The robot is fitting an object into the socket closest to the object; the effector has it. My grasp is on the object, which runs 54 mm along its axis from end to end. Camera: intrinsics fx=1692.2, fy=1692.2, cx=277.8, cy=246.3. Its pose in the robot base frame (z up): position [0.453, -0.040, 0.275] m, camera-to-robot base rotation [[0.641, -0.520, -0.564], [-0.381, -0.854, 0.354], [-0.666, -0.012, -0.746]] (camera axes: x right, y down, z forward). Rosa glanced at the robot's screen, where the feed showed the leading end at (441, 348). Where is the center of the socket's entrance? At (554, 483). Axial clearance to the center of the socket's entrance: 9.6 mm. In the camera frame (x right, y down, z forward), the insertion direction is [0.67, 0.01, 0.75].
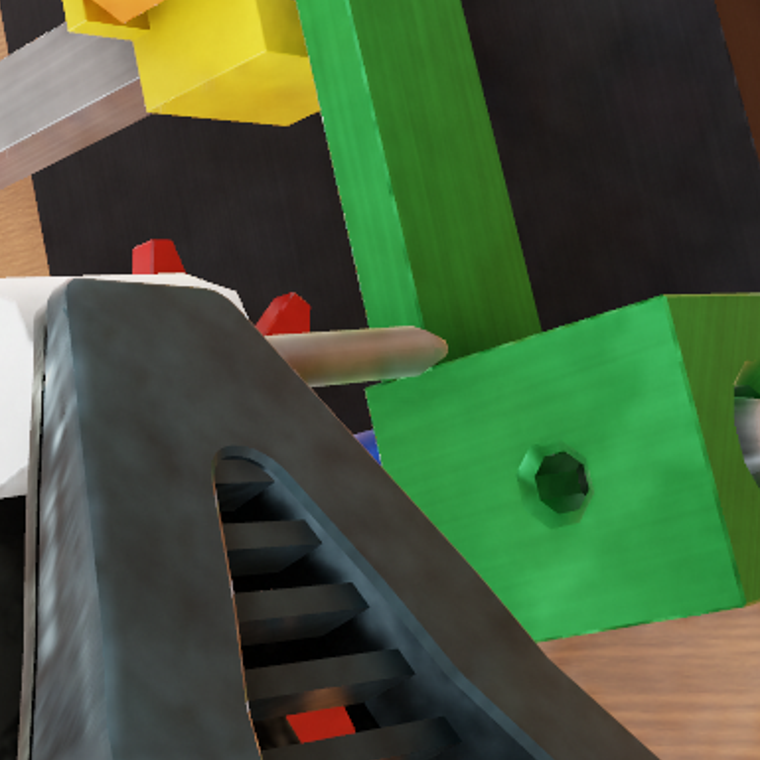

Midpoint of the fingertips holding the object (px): (48, 364)
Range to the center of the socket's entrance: 16.2 cm
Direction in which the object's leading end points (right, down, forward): [0.67, -0.01, 0.75]
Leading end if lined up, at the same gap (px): (496, 493)
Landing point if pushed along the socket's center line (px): (501, 345)
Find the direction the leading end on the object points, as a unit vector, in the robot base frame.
[0.01, 0.02, -1.00]
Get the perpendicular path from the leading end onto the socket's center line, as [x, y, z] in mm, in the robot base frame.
[-1.4, -14.1, 0.0]
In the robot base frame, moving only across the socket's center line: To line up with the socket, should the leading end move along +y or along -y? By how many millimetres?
-y, 14.1 mm
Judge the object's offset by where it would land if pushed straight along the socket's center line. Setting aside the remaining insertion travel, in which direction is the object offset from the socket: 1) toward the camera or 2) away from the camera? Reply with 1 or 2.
2
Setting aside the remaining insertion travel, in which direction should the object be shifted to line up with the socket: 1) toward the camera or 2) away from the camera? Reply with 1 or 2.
1
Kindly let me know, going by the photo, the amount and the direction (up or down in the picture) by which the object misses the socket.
Up, 13.6 mm
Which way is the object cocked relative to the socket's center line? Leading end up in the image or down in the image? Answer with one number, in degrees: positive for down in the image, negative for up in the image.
-1
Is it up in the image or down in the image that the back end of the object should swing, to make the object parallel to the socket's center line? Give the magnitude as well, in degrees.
Up, 1 deg
